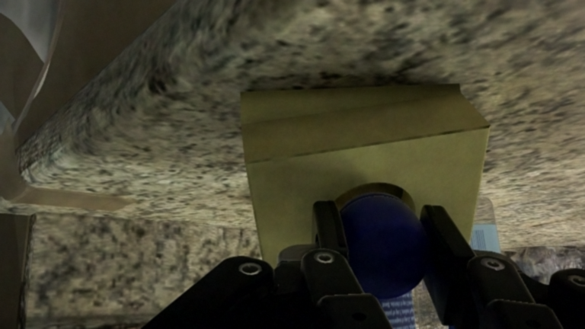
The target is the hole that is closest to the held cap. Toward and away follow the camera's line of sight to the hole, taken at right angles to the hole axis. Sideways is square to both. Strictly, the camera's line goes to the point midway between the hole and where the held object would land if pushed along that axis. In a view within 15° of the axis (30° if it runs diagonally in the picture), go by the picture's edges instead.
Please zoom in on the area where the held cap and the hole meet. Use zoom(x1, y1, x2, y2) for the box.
zoom(290, 139, 480, 329)
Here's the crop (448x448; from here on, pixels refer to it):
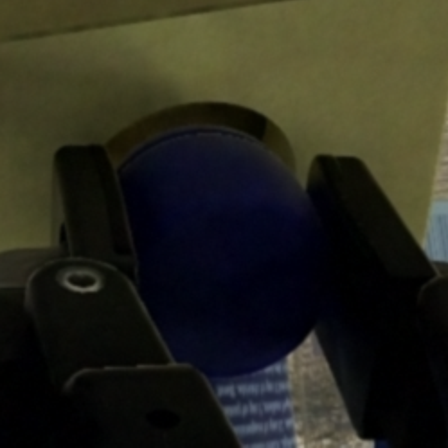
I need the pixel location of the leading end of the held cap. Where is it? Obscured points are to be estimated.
(194, 213)
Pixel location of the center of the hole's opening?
(186, 191)
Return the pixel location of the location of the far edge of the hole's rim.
(214, 263)
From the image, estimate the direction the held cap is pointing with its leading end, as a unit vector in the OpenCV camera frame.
[-0.02, -0.31, 0.95]
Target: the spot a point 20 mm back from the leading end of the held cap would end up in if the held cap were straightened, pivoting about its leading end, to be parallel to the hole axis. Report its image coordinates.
(233, 313)
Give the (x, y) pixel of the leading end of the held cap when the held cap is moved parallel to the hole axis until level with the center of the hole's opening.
(185, 191)
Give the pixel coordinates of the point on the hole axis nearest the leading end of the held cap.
(195, 213)
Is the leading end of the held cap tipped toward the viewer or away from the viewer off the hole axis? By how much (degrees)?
away, 18°
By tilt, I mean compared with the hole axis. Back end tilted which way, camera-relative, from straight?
Toward the camera.
